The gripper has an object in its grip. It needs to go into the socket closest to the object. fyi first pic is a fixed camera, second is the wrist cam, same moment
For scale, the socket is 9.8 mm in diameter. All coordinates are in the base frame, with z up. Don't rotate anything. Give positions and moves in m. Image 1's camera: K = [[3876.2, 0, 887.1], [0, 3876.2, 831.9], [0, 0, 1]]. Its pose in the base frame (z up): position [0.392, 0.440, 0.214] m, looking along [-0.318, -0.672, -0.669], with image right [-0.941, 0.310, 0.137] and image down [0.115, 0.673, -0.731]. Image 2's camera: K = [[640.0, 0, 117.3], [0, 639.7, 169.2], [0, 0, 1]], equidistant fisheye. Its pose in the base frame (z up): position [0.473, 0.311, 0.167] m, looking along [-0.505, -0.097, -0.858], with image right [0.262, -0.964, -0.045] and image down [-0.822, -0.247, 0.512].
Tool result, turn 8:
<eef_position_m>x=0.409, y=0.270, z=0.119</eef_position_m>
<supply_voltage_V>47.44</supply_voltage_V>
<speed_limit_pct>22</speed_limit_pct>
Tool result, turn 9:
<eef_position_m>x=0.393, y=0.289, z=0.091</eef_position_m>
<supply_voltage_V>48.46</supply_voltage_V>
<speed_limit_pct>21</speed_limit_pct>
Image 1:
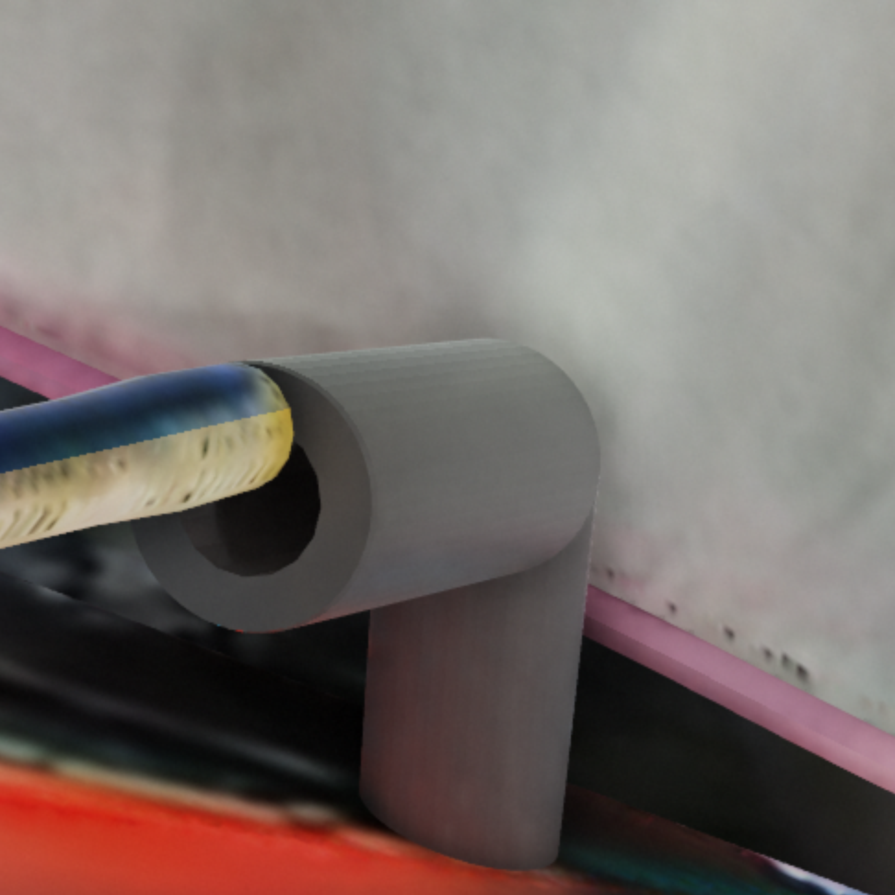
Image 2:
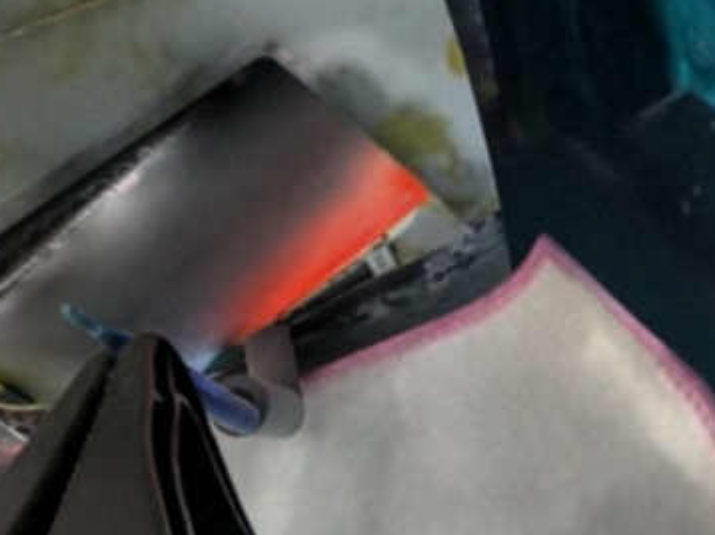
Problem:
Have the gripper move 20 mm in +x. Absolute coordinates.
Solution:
x=0.413, y=0.289, z=0.091
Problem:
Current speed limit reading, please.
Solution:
21%
